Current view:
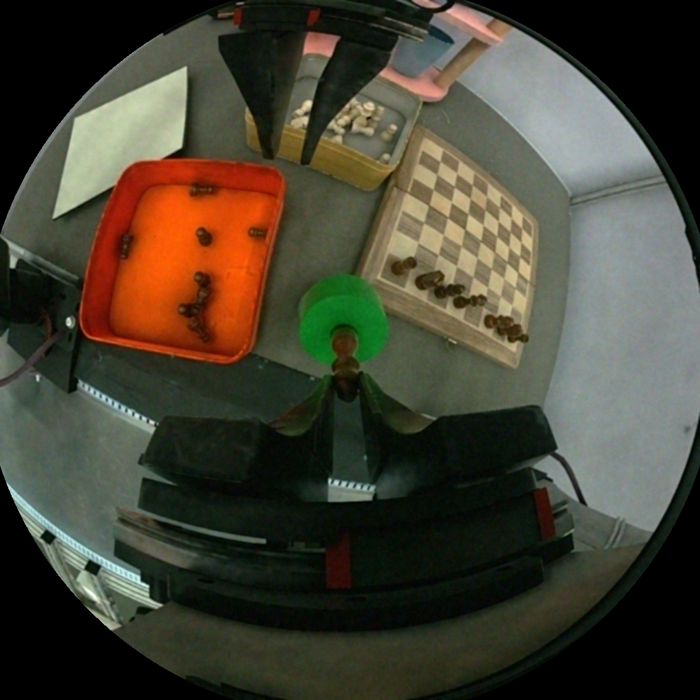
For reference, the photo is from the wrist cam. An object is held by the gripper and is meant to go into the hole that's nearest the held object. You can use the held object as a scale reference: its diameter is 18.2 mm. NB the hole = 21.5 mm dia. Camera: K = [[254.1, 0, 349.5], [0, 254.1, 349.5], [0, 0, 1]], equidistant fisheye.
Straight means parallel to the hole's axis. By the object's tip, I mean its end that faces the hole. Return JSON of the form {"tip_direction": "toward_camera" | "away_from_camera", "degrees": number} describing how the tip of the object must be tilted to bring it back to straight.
{"tip_direction": "toward_camera", "degrees": 4}
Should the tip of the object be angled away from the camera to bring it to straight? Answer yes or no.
no
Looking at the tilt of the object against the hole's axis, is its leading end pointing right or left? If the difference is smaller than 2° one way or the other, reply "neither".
neither
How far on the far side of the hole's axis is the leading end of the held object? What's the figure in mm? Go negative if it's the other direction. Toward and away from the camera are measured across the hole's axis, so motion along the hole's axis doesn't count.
-8.7
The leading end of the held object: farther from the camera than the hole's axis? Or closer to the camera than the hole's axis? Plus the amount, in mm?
8.7 mm closer
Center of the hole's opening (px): (343, 335)
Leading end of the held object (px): (344, 338)
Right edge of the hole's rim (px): (357, 334)
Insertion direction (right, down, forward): [-0.06, -0.66, 0.75]
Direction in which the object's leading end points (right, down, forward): [-0.04, -0.60, 0.80]
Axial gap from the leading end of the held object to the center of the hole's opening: 15.2 mm
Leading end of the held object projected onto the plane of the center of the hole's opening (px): (343, 325)
